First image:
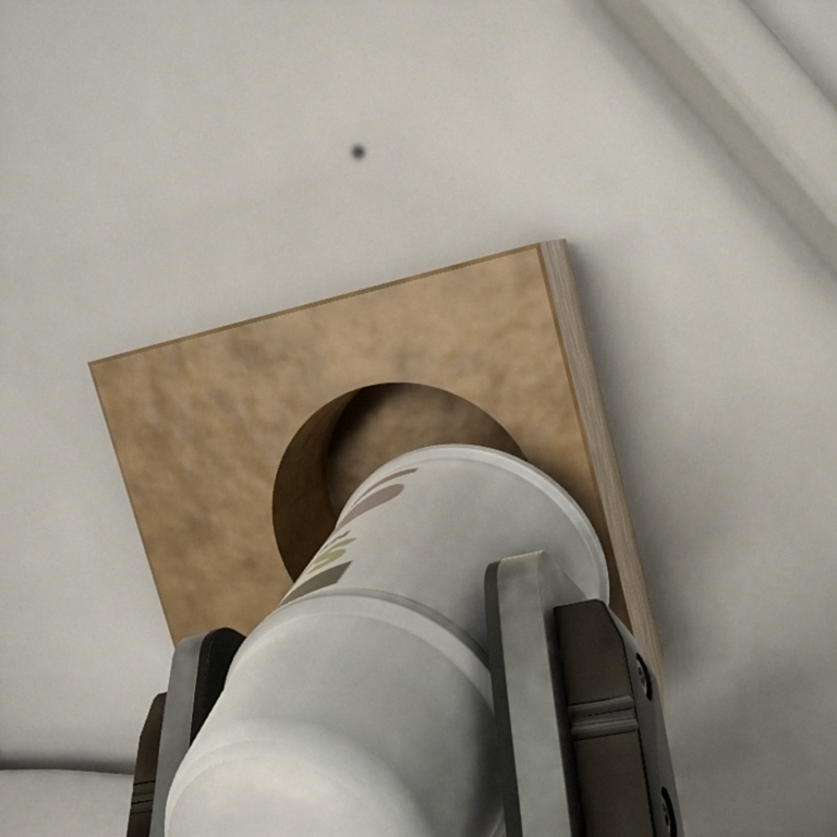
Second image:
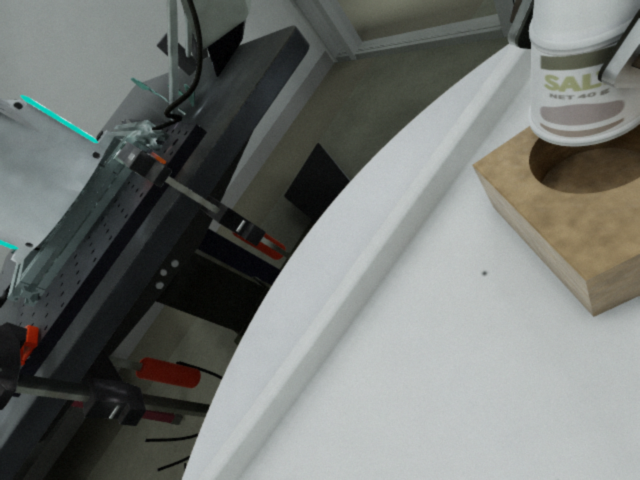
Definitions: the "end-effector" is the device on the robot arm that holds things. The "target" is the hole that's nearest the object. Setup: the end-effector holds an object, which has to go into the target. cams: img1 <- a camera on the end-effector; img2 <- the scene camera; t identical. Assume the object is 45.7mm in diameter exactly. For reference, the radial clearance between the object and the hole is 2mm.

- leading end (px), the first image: (466, 578)
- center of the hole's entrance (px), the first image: (404, 521)
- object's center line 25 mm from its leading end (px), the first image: (422, 651)
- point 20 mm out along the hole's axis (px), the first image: (372, 558)
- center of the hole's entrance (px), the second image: (590, 148)
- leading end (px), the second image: (586, 106)
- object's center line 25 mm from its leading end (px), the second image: (588, 62)
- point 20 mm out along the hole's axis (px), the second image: (587, 118)
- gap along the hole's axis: 12.7 mm
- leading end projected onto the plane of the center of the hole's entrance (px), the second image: (589, 125)
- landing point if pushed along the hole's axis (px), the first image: (480, 553)
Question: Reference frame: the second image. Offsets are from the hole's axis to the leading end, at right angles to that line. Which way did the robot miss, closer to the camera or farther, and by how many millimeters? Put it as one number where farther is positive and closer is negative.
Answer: +14.6 mm
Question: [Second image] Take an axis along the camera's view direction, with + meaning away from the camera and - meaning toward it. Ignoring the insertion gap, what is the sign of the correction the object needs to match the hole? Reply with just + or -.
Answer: -
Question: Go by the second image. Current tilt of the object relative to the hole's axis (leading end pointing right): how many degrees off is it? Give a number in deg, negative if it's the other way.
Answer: -5
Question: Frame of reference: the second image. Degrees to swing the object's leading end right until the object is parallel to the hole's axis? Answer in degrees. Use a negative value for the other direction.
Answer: 5
